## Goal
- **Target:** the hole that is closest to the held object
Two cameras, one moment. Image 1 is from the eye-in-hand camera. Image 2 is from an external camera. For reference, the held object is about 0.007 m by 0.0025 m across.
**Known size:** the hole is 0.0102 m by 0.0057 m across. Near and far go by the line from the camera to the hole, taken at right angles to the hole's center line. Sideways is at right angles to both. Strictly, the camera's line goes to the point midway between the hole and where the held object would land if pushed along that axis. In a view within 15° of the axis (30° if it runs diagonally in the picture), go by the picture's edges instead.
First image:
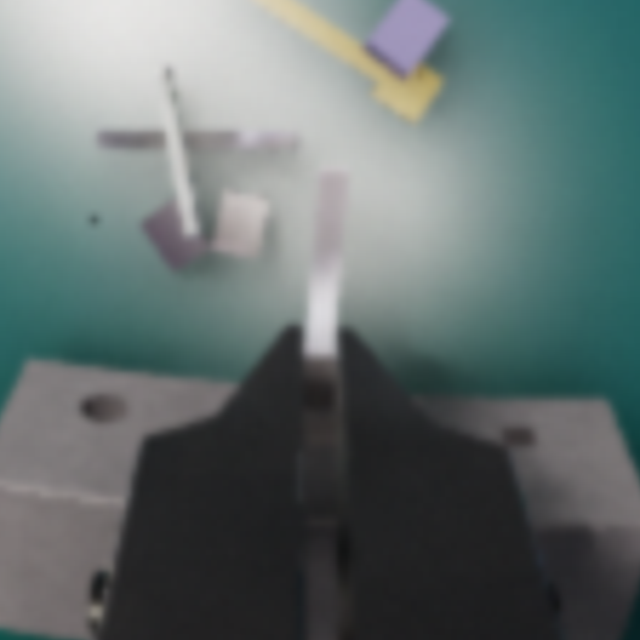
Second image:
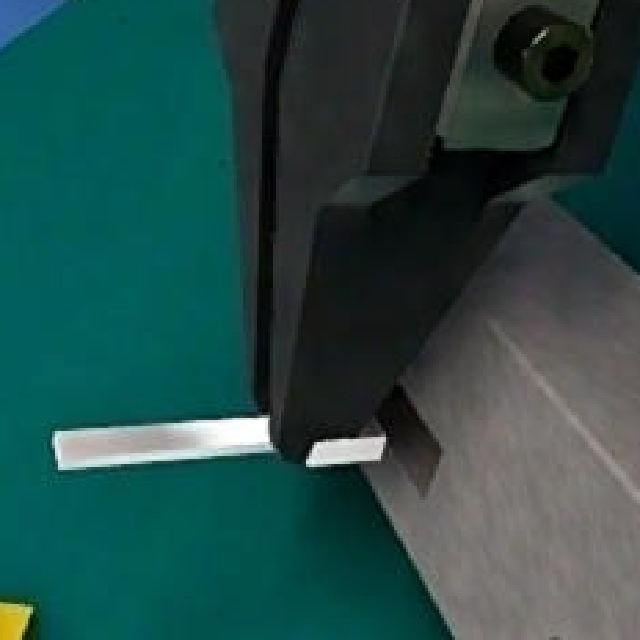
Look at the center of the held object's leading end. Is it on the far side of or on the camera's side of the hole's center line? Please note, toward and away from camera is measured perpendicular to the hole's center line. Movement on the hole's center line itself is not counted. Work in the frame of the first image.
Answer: Camera's side

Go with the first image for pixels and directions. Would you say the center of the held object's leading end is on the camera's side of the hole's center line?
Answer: Yes
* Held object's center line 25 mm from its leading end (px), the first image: (332, 198)

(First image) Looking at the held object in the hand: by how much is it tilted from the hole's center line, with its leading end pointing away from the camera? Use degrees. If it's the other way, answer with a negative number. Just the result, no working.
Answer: -2.8

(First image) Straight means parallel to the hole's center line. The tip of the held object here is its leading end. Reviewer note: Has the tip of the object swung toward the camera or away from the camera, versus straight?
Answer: The tip has swung 2.8° toward the camera.
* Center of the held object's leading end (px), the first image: (314, 403)

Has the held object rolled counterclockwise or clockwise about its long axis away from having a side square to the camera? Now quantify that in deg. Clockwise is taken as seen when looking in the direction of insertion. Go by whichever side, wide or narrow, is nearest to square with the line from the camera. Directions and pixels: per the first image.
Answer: Can't tell exactly from this view: somewhere between 18.0° clockwise and 20.0° counterclockwise. A closer look or another angle would help.
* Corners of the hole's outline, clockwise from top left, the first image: (269, 411), (356, 417), (358, 446), (267, 440)
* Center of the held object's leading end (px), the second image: (366, 419)
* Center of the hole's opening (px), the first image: (313, 429)
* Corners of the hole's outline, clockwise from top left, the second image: (391, 371), (443, 450), (424, 502), (374, 419)
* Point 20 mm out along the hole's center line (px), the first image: (326, 280)

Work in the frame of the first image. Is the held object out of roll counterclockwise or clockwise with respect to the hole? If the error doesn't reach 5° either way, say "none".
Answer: none
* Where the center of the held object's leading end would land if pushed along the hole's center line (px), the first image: (311, 438)
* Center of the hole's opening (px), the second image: (406, 434)
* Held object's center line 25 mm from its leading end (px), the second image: (95, 440)
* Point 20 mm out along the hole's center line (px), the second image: (207, 440)

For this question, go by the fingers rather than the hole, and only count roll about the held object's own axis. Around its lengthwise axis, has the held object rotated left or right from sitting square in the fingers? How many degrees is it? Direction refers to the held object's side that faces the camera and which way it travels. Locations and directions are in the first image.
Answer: Right, 0.2°
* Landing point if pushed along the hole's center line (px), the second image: (413, 418)
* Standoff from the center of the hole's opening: 0.0051 m
